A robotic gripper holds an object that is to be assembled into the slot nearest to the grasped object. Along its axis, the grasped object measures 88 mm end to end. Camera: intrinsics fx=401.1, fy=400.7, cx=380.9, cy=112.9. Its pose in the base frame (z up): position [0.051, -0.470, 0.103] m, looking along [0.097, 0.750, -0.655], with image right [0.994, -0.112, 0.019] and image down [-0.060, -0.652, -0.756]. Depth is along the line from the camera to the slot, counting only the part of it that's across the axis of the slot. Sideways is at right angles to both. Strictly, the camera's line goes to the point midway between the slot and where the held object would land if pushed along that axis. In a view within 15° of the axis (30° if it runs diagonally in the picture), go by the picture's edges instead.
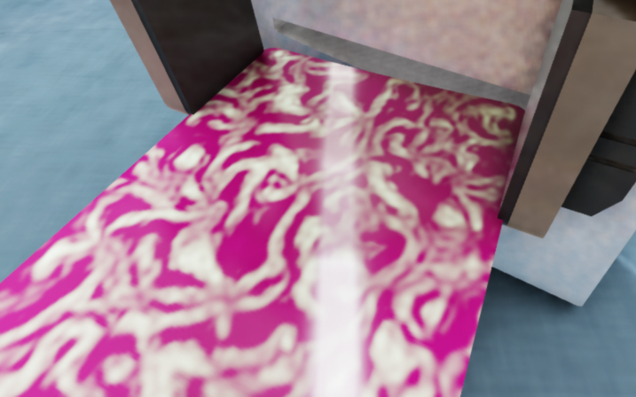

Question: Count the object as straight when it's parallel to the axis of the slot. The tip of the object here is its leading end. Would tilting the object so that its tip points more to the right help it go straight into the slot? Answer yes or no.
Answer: yes

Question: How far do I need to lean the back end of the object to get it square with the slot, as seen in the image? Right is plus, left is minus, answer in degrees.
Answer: -7°

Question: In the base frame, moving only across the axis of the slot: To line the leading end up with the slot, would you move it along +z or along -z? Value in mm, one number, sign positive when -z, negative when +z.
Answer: 0

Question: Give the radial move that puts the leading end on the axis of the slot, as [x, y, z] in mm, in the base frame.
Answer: [0.0, 0.0, -0.1]

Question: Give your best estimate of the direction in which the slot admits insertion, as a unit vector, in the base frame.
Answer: [0.58, 0.82, 0.00]

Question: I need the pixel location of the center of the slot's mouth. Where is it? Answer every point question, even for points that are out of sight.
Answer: (392, 67)

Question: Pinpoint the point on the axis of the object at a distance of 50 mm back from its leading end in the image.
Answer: (224, 314)

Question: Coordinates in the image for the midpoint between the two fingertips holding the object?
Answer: (355, 119)

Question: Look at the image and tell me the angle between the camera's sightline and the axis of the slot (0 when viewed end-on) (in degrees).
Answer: 42°

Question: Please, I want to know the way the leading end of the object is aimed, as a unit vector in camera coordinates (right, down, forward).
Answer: [0.40, -0.65, 0.65]

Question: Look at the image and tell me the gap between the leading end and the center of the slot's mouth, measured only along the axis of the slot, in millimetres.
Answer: 3 mm

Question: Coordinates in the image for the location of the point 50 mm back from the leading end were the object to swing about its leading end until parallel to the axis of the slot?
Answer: (185, 284)

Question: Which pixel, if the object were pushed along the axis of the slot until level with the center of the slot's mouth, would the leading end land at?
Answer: (392, 66)
